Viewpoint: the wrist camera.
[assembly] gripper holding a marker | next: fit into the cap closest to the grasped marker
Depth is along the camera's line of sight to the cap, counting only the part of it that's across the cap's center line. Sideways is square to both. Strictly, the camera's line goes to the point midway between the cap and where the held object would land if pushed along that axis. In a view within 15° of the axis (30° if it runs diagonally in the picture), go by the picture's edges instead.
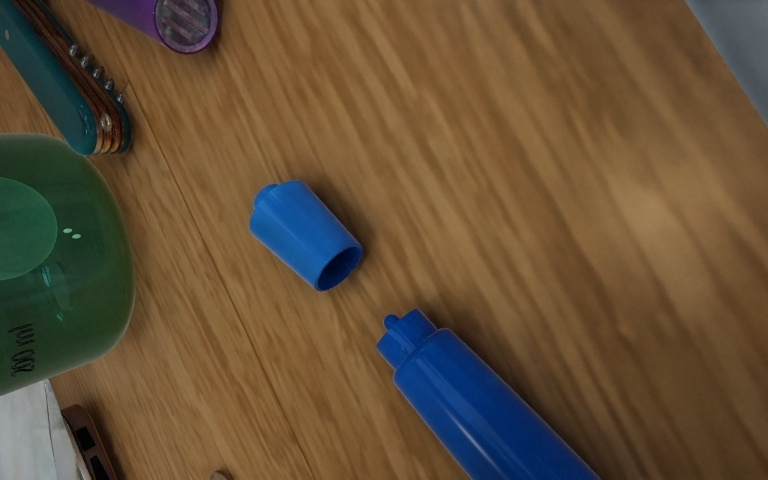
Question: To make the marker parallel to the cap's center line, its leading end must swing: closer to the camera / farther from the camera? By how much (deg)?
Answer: 2° farther
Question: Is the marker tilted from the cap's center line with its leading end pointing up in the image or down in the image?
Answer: up
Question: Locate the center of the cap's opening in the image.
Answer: (339, 268)
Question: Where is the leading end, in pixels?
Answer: (386, 316)
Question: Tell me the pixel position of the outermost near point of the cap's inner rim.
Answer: (331, 260)
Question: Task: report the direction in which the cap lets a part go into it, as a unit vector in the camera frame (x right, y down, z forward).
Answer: [-0.69, -0.62, 0.37]
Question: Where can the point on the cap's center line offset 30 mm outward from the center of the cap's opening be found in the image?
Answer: (436, 363)
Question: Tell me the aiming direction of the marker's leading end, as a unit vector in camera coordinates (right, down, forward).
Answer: [-0.66, -0.67, 0.33]
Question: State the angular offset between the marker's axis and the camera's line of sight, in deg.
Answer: 77
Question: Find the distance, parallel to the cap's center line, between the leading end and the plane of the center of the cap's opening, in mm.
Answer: 15.5 mm
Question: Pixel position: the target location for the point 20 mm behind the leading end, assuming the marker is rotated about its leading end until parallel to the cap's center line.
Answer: (455, 384)
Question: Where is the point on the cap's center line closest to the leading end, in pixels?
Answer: (387, 315)
